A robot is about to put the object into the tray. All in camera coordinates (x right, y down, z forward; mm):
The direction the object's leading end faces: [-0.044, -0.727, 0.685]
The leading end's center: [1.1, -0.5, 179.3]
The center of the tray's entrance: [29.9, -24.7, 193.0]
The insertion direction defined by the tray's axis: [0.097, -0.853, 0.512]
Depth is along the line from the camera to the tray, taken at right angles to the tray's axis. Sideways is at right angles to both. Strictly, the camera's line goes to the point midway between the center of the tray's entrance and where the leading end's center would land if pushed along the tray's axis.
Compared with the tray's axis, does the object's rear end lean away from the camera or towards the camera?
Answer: towards

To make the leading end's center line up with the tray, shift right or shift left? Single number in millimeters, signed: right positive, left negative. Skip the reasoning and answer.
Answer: +26

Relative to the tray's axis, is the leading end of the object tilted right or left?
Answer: left
